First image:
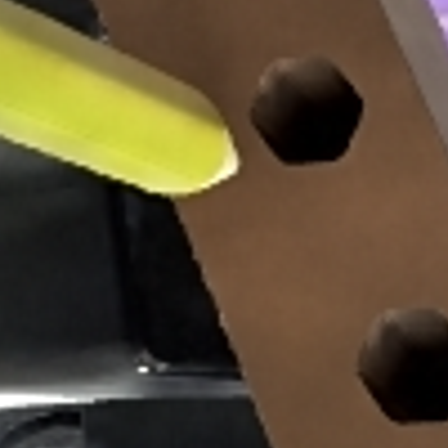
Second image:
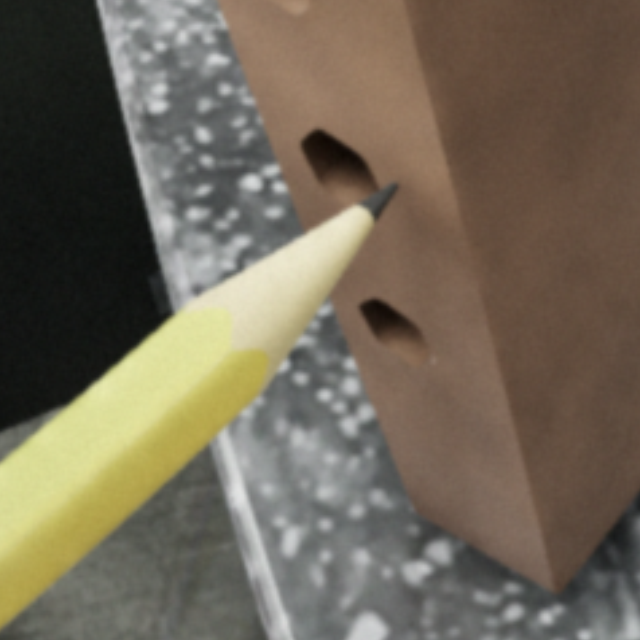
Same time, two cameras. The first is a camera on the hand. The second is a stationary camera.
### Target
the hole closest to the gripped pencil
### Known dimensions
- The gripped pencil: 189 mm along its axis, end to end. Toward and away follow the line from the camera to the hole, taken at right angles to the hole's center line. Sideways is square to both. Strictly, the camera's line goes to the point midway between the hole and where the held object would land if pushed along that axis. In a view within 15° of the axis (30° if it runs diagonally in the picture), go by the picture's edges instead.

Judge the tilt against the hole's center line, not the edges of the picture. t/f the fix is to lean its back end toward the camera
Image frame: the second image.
false

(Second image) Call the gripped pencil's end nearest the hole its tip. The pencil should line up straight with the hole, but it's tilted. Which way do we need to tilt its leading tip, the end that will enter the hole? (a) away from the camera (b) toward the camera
b

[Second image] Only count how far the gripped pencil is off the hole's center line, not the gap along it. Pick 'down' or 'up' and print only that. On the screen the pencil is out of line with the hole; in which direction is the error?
down

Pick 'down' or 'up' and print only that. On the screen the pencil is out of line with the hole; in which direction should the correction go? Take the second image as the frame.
up

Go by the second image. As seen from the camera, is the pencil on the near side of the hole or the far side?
near
